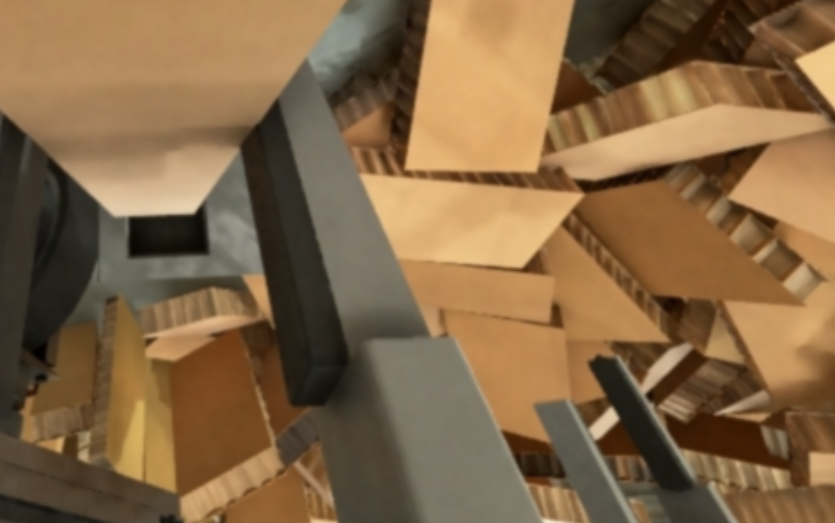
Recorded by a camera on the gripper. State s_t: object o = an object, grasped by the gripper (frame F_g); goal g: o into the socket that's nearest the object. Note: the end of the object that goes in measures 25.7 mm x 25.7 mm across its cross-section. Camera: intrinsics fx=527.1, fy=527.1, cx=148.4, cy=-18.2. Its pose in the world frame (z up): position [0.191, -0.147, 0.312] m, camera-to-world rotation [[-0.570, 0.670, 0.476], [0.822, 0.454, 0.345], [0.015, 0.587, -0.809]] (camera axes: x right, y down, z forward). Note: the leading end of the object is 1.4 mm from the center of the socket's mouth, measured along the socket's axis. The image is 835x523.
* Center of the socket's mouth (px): (166, 211)
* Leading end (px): (152, 173)
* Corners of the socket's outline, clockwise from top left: (125, 170), (203, 167), (210, 255), (126, 259)
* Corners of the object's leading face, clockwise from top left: (114, 135), (188, 132), (194, 213), (114, 216)
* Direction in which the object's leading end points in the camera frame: [0.02, 0.47, 0.88]
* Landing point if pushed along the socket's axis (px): (152, 173)
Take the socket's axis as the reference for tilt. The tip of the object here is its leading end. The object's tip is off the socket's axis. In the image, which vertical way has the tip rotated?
Down
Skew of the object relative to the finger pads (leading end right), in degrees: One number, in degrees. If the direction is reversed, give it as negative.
0
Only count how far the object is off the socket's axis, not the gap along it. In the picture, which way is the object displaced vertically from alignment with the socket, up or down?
Up
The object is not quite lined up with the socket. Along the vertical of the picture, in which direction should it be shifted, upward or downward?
Downward
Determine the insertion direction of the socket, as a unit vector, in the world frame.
[0.70, 0.50, -0.51]
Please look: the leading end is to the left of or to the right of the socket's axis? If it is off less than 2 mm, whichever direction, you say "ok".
Left
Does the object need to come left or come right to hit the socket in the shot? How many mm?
Right, 4.4 mm
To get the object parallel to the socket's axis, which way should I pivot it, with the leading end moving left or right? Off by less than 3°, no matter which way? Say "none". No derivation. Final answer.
none
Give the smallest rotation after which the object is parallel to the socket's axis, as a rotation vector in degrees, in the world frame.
[-3, 4, 0]
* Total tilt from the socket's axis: 5°
